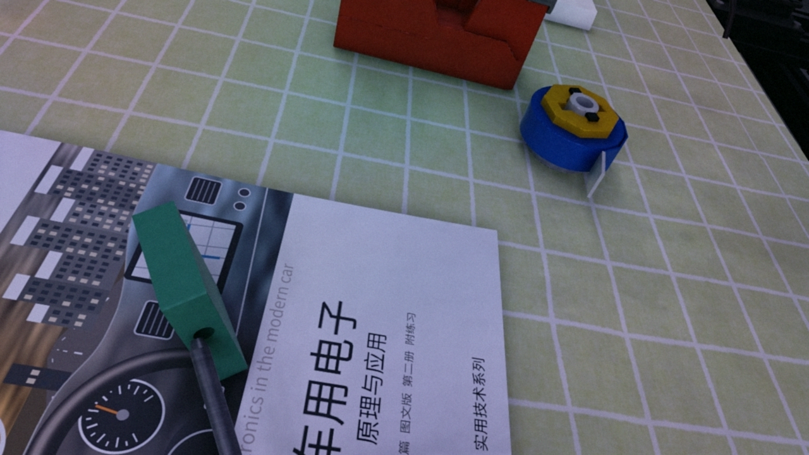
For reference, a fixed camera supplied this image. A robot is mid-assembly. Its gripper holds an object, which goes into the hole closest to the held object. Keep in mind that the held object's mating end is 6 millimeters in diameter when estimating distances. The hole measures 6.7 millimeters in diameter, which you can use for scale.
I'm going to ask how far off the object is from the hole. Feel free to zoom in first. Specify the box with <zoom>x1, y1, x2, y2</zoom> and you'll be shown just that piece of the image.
<zoom>130, 315, 270, 455</zoom>
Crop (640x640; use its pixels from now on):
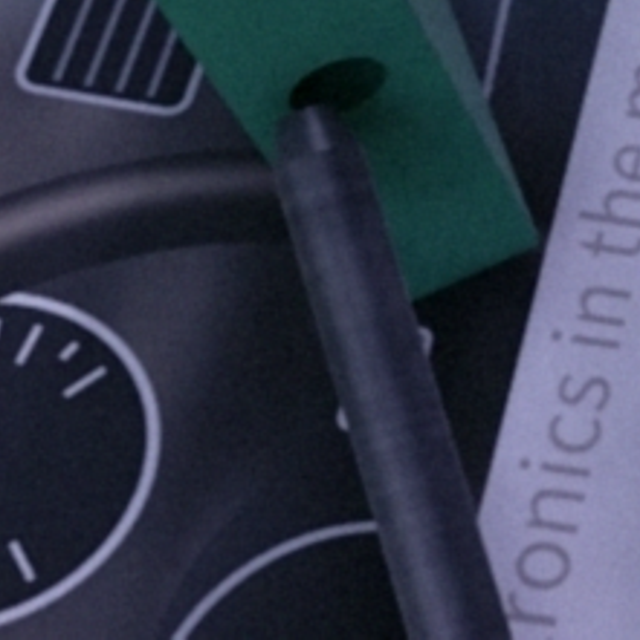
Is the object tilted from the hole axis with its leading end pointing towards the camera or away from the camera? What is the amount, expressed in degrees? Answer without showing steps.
14° towards
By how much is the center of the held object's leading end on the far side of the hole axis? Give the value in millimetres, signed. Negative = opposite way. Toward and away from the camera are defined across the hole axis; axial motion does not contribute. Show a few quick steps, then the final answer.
Leading end at [305, 116], hole at [338, 86]
Gap along the axis ≈ 2.1 mm
Pushed straight in, it lands at [296, 91]
Its miss has a component of 9.5 px towards the camera
Scale that way ≈ 7.42 px/mm
Offset = 9.5 / 7.42 = 1.3 mm
=> -1.3
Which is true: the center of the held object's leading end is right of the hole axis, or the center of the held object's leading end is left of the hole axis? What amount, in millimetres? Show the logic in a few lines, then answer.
Leading end at [305, 116], hole at [338, 86]
Gap along the axis ≈ 2.1 mm
Pushed straight in, it lands at [296, 91]
Its miss has a component of 40.7 px left
Scale that way ≈ 15.49 px/mm
Offset = 40.7 / 15.49 = 2.6 mm
=> 2.6 mm left
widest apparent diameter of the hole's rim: 103 px
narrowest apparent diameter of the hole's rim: 49 px
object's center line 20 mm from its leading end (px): [388, 394]
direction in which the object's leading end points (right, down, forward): [-0.39, -0.86, 0.34]
